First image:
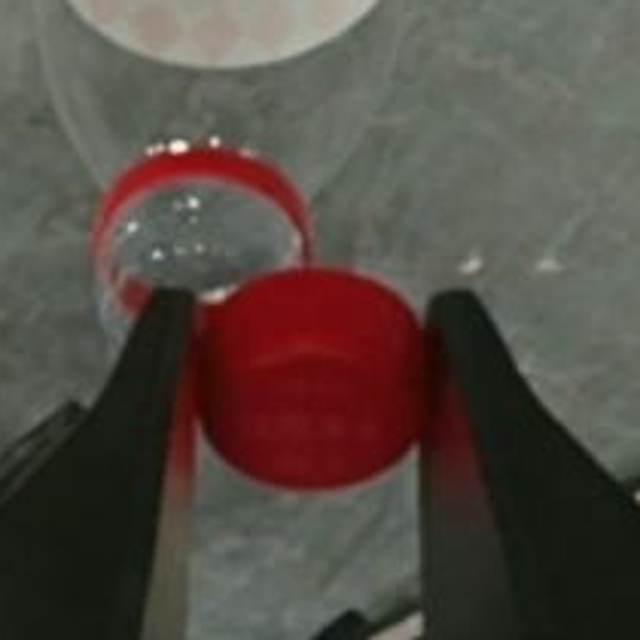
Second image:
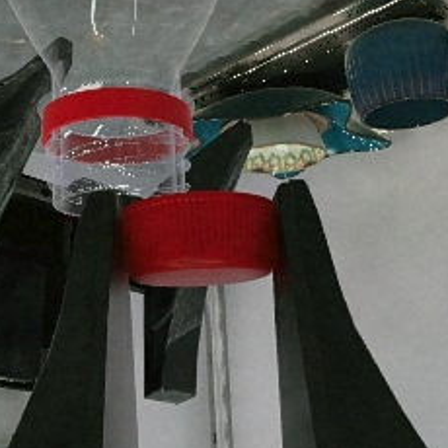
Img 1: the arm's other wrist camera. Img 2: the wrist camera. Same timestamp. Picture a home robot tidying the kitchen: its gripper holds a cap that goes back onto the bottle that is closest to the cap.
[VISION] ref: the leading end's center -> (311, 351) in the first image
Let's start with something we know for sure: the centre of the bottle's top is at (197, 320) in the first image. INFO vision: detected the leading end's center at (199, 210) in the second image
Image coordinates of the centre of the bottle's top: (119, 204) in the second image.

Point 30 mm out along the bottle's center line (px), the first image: (187, 510)
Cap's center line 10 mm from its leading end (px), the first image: (312, 410)
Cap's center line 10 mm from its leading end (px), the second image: (201, 263)
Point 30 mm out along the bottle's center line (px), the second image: (124, 373)
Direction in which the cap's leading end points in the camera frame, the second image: [-0.05, -0.96, 0.27]
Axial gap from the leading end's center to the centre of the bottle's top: 1.1 mm
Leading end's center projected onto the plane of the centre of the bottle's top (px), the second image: (198, 204)
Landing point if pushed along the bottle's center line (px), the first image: (311, 345)
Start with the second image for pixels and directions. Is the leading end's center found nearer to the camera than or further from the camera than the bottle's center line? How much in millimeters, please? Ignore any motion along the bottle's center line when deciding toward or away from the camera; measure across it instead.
2.8 mm further
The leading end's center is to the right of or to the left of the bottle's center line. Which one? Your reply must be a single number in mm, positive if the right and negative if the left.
14.6
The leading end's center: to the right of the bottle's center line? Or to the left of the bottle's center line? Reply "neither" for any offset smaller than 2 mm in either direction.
Right
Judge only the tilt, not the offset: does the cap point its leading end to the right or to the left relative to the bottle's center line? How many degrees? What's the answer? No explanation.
1° right
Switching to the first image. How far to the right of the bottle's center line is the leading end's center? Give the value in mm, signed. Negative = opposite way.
14.3
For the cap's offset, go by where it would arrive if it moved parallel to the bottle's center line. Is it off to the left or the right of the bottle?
right
